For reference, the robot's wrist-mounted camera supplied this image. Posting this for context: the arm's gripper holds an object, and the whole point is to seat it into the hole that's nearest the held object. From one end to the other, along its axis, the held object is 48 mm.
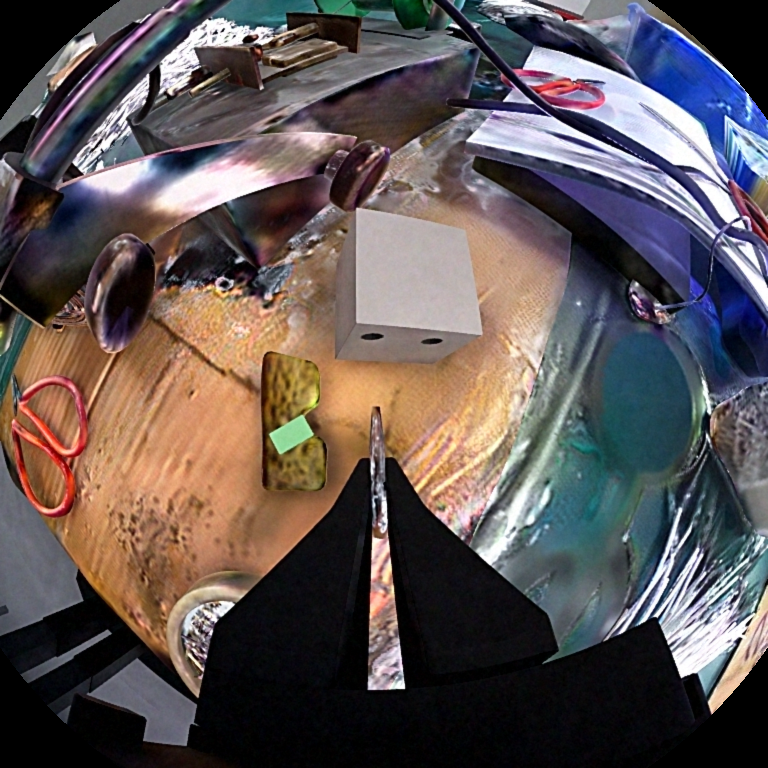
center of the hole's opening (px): (372, 336)
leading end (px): (375, 406)
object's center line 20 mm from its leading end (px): (377, 464)
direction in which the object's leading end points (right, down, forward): [-0.03, -1.00, -0.04]
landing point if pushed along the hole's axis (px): (373, 339)
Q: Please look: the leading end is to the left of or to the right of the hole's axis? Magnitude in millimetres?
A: 0.5 mm right
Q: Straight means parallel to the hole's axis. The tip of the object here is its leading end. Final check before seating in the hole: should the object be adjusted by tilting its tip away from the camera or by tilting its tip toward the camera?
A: It should be adjusted by tilting its tip 14° away from the camera.
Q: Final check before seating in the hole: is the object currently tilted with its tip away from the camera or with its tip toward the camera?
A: It is tilted with its tip 14° toward the camera.
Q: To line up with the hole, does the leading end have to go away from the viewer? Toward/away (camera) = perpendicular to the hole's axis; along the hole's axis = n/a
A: no
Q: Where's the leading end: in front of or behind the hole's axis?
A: behind
